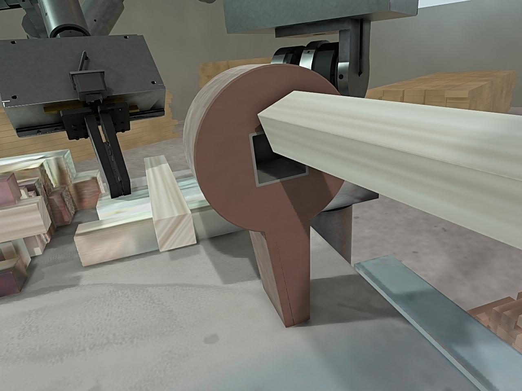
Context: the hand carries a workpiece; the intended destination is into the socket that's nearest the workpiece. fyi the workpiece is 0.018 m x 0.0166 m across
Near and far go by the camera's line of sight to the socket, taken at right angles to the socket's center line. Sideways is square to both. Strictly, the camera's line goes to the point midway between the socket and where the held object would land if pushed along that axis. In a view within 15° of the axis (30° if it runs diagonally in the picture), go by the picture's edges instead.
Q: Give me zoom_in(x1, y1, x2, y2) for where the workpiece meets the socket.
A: zoom_in(170, 0, 410, 240)
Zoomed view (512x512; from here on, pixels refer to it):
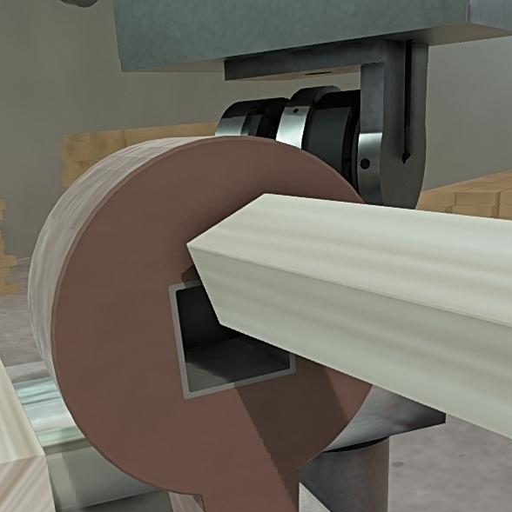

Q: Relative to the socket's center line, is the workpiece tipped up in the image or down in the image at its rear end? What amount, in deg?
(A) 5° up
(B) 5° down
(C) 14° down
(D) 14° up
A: A

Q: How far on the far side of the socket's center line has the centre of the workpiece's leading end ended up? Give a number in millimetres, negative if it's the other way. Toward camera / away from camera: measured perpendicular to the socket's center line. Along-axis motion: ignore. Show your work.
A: Leading end at (242, 259), socket at (235, 331)
Gap along the axis ≈ 6.4 mm
Pushed straight in, it lands at (229, 254)
Its miss has a component of 39.3 px towards the camera
Scale that way ≈ 4.79 px/mm
Offset = 39.3 / 4.79 = 8.2 mm
Answer: -8.2

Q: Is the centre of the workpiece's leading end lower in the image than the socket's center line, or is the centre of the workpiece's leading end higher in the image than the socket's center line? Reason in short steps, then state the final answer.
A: Leading end at (242, 259), socket at (235, 331)
Gap along the axis ≈ 6.4 mm
Pushed straight in, it lands at (229, 254)
Its miss has a component of 65.7 px up in the image
Scale that way ≈ 5.32 px/mm
Offset = 65.7 / 5.32 = 12.3 mm
Answer: higher

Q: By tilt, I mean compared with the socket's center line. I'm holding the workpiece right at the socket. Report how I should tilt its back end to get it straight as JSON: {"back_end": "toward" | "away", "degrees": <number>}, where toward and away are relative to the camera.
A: {"back_end": "toward", "degrees": 11}

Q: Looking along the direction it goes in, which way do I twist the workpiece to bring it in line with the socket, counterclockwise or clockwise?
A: Twist it 18° clockwise.

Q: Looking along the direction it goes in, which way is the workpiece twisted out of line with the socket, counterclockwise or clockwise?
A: It's twisted 18° counterclockwise out of line.
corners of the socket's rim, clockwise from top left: (175, 290), (282, 268), (290, 368), (189, 392)
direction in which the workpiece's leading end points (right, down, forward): [-0.50, -0.31, 0.80]
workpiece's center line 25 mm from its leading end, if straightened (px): (306, 283)
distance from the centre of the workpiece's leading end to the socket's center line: 14.8 mm
